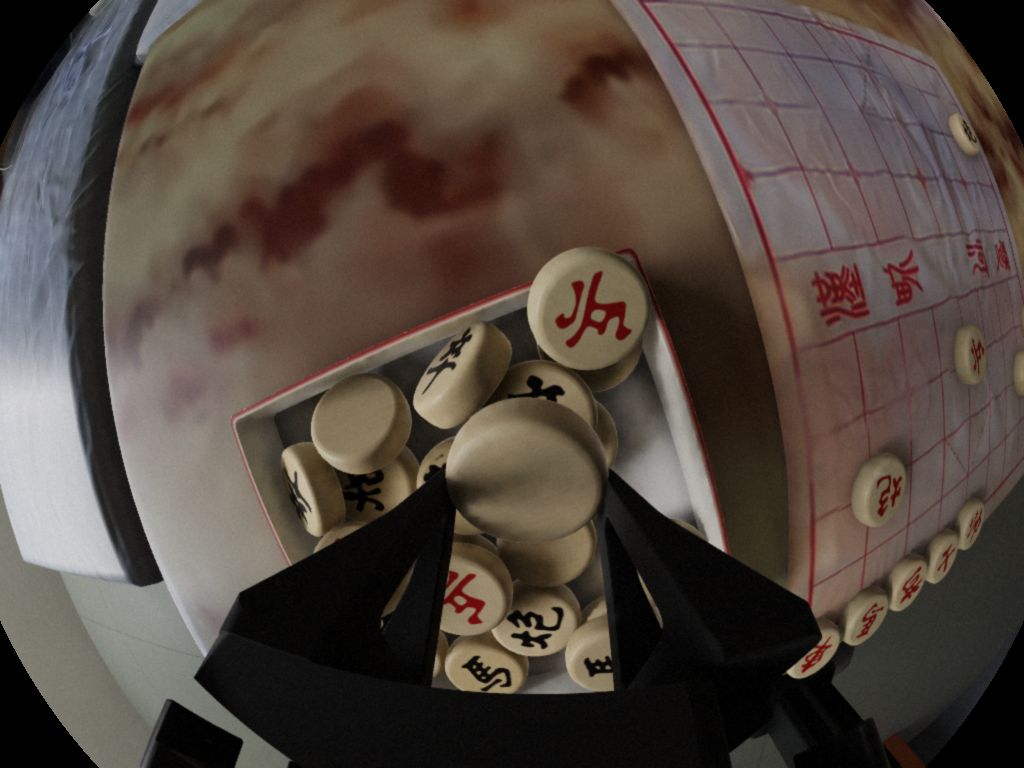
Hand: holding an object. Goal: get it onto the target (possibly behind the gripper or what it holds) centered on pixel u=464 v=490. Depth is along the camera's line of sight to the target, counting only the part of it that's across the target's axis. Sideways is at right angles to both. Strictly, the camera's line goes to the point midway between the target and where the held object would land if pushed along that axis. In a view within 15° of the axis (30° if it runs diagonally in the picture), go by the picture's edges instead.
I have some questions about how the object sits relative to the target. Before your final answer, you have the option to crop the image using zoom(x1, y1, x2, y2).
zoom(300, 250, 730, 680)
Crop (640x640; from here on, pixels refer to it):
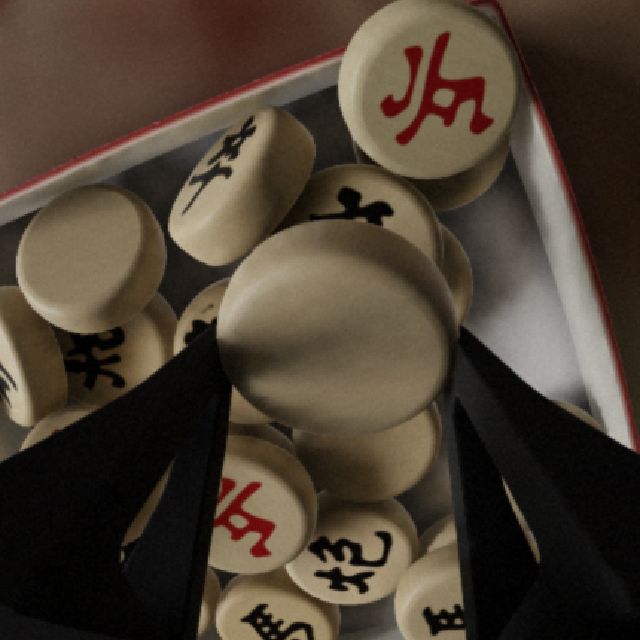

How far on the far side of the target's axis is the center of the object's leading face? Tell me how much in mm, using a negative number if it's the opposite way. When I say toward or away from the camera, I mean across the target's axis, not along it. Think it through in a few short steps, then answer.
Leading end at (340, 311), target at (244, 358)
Gap along the axis ≈ 44.6 mm
Pushed straight on, it lands at (343, 274)
Its miss has a component of 115.8 px nearer to the camera
Scale that way ≈ 3.36 px/mm
Offset = 115.8 / 3.36 = 34.5 mm
=> -34.5

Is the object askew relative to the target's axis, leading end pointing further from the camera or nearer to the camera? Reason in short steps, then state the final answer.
Leading end at (340, 311)
10 mm back along its center line: (337, 342)
If it were straight, that would be at (339, 324)
The difference has a component of 19.3 px further from the camera
At about 5.09 px/mm, that's 19.3 / 5.09 = 3.8 mm
Its rear end leans asin(3.8 / 10) = 22° that way, so its leading end points nearer to the camera
=> nearer
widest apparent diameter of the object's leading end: 215 px
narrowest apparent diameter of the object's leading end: 172 px
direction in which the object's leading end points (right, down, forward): [0.09, -0.44, 0.90]
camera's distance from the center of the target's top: 17.2 cm
